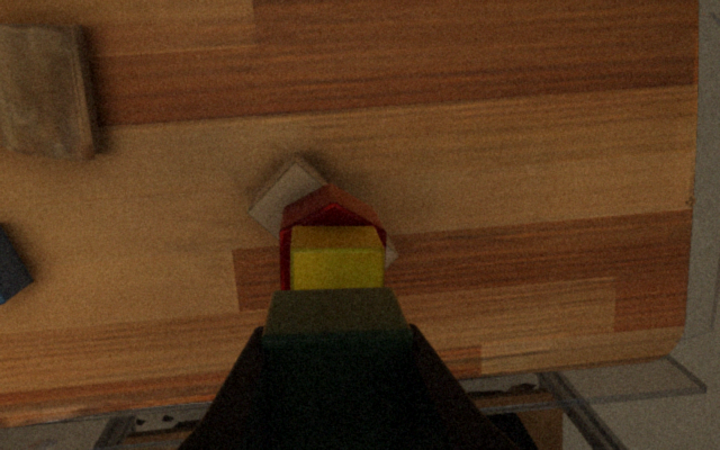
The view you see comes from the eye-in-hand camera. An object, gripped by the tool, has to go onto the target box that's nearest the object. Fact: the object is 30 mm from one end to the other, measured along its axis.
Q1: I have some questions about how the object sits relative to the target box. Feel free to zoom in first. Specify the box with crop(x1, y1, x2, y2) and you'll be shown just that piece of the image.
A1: crop(90, 120, 420, 450)
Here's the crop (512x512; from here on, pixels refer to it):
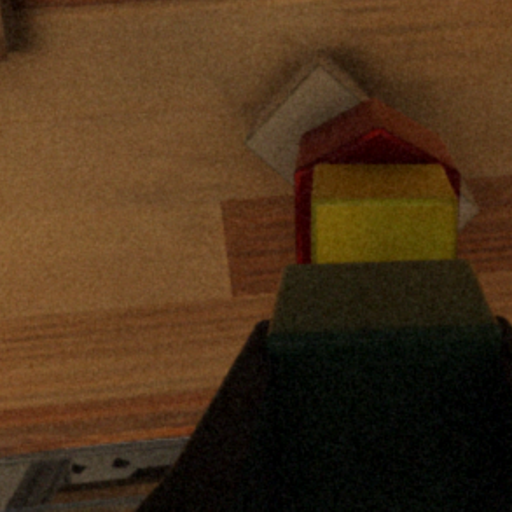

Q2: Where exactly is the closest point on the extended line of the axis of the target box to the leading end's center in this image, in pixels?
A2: (398, 357)

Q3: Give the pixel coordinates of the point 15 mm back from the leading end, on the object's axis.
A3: (382, 388)

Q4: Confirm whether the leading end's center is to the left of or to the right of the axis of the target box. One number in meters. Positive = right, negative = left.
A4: -0.0028

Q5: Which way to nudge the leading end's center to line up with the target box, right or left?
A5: Right

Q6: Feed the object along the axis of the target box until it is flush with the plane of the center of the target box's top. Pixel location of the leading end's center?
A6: (370, 263)

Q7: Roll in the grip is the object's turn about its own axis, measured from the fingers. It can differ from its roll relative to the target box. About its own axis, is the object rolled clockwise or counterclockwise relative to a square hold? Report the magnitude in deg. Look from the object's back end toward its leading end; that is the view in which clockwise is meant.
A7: 1.5° counterclockwise

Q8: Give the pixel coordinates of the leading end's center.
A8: (379, 347)

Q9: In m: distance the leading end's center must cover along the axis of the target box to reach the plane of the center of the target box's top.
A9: 0.0383 m

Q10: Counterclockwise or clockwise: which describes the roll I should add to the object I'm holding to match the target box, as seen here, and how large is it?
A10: Clockwise, 2.3°.

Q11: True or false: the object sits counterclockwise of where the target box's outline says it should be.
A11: True.

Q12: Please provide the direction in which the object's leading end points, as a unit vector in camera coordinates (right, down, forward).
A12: [-0.07, -0.19, 0.98]

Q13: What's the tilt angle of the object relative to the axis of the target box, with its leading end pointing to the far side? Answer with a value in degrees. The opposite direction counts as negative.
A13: 2.9

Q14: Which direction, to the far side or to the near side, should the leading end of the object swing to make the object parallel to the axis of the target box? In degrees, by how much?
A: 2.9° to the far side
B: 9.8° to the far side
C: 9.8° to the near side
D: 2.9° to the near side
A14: D

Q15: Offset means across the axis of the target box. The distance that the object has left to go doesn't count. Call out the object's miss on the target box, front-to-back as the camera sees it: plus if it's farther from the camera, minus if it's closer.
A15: -2.1 mm
